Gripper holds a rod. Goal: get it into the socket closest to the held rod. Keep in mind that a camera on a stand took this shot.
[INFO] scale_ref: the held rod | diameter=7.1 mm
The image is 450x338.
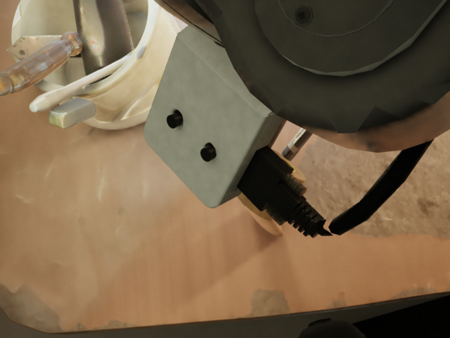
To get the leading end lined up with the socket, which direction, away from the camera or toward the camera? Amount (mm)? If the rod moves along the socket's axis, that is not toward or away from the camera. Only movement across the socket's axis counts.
Hard to tell from this view: somewhere between 10.0 mm toward and 2.0 mm away. A closer look or another angle would help.
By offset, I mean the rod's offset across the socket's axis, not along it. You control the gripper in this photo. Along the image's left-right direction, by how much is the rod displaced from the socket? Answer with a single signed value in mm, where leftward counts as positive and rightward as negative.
+2.5 mm
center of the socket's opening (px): (286, 164)
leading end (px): (286, 157)
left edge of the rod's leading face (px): (281, 153)
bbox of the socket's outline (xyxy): [278, 157, 294, 170]
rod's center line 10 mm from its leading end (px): (297, 143)
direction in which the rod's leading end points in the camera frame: [-0.58, 0.75, 0.31]
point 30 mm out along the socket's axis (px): (320, 122)
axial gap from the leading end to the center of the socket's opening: 2.4 mm
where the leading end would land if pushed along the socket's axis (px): (283, 160)
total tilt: 2 deg
